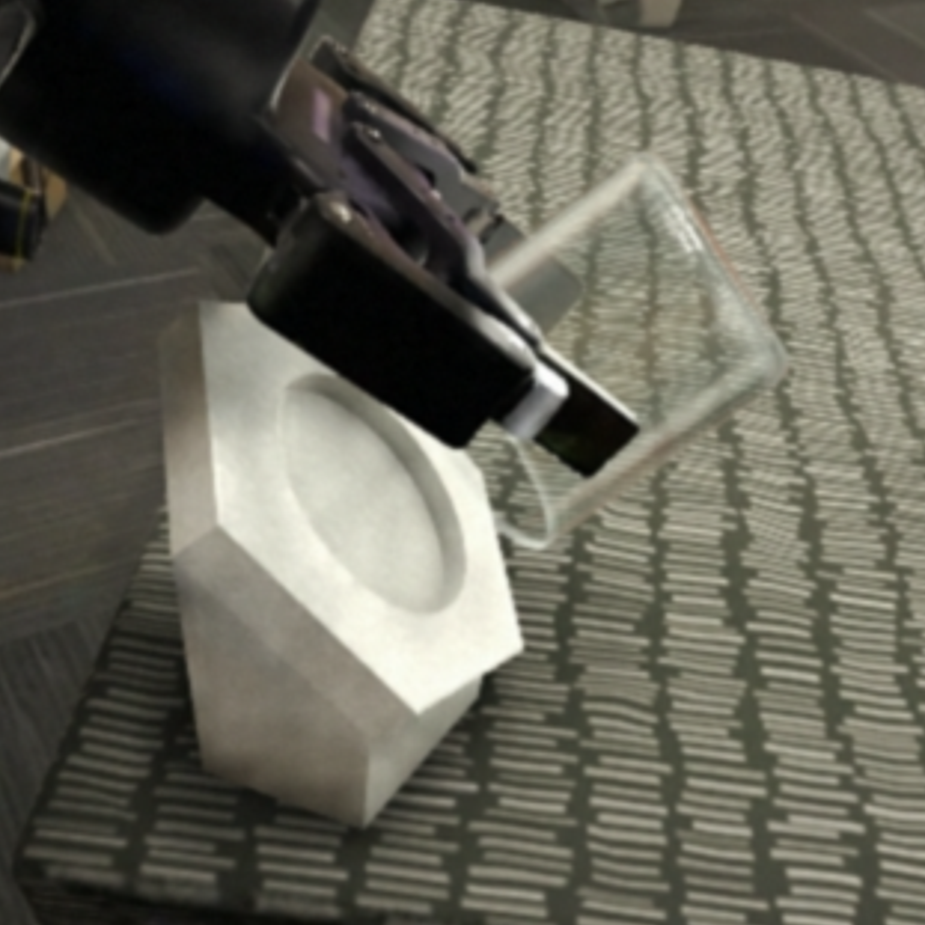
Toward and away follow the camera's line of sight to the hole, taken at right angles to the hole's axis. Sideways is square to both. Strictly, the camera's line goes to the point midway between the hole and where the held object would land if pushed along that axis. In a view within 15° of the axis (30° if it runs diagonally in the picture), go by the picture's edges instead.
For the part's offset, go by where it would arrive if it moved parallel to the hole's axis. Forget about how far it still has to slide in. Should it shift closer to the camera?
Yes

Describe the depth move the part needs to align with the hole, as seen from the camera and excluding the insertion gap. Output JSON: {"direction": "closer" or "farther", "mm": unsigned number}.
{"direction": "closer", "mm": 14}

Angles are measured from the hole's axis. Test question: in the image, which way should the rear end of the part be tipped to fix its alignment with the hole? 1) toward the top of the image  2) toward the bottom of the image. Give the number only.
2

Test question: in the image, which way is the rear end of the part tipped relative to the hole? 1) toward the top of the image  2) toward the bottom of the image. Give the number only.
1

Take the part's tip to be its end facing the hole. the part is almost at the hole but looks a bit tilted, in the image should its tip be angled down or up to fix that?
its tip should be angled up.

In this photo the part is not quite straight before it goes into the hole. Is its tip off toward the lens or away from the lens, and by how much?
Toward the lens, 7°

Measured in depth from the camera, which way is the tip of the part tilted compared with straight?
Toward the camera
